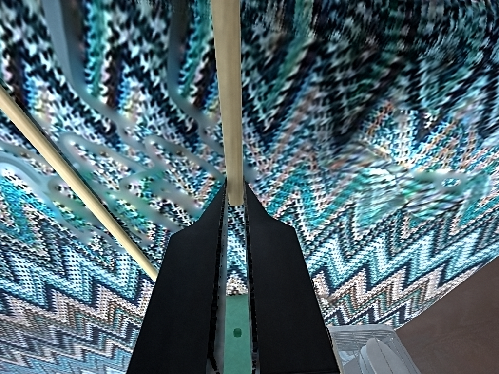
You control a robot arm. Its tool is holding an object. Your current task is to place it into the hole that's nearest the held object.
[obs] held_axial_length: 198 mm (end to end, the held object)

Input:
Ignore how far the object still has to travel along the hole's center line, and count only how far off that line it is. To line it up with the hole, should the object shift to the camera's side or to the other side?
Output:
the other side
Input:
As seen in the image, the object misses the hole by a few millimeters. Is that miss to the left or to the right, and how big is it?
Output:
To the right, 3 mm
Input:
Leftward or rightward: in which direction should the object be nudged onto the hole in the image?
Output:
Leftward
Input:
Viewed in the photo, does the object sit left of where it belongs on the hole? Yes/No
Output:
No
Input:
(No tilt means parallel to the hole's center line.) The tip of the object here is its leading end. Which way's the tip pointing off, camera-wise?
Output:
Away from the camera.
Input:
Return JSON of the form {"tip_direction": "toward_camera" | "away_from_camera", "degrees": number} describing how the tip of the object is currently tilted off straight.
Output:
{"tip_direction": "away_from_camera", "degrees": 7}
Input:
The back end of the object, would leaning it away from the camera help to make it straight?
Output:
Yes
